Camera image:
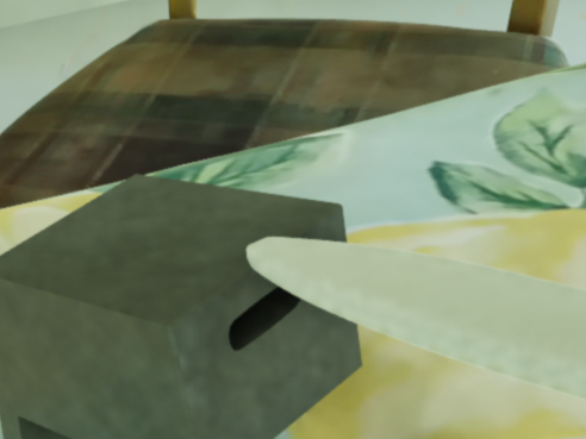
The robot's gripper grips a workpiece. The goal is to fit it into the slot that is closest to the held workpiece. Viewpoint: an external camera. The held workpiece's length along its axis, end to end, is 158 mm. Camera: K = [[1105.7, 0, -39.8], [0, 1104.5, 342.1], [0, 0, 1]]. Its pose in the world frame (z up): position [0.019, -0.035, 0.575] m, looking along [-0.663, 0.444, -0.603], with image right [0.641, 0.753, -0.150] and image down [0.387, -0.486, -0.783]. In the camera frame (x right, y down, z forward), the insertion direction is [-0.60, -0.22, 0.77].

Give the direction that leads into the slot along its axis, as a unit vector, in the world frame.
[-0.98, 0.00, -0.20]
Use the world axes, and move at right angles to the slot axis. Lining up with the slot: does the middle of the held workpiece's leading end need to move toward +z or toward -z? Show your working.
Move toward the bottom of the picture ≈ 6.7 mm, along [0.16, -0.59, -0.79]
Move further from the camera ≈ 7.2 mm, along [0.12, 0.81, -0.57]
z: 6.7 × -0.79 + 7.2 × -0.57 = -9.4 mm
=> -z
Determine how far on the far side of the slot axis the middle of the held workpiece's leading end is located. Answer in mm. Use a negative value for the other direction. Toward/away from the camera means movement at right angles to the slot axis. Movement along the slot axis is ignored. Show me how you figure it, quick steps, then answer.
Leading end at [250, 248], slot at [266, 313]
Gap along the axis ≈ 1.1 mm
Pushed straight in, it lands at [242, 247]
Its miss has a component of 39.2 px nearer to the camera
Scale that way ≈ 5.44 px/mm
Offset = 39.2 / 5.44 = 7.2 mm
=> -7.2
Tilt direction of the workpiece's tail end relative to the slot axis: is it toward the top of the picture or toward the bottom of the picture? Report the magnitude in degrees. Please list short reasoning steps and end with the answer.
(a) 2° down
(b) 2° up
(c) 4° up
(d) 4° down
Leading end at [250, 248]
30 mm back along its center line: [498, 320]
If it were straight, that would be at [517, 301]
The difference has a component of 23.3 px toward the bottom of the picture
At about 11.29 px/mm, that's 23.3 / 11.29 = 2.1 mm
Its tail end leans asin(2.1 / 30) = 4° that way, so its leading end points toward the top of the picture
=> d
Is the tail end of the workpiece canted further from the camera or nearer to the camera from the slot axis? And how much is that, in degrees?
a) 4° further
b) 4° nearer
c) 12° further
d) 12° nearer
b
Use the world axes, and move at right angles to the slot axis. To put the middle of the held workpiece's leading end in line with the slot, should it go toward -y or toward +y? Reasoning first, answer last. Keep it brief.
Move toward the bottom of the picture ≈ 6.7 mm, along [0.16, -0.59, -0.79]
Move further from the camera ≈ 7.2 mm, along [0.12, 0.81, -0.57]
y: 6.7 × -0.59 + 7.2 × 0.81 = 1.9 mm
=> +y
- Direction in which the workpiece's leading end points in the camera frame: [-0.53, -0.28, 0.80]
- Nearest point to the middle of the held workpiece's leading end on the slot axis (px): [273, 315]
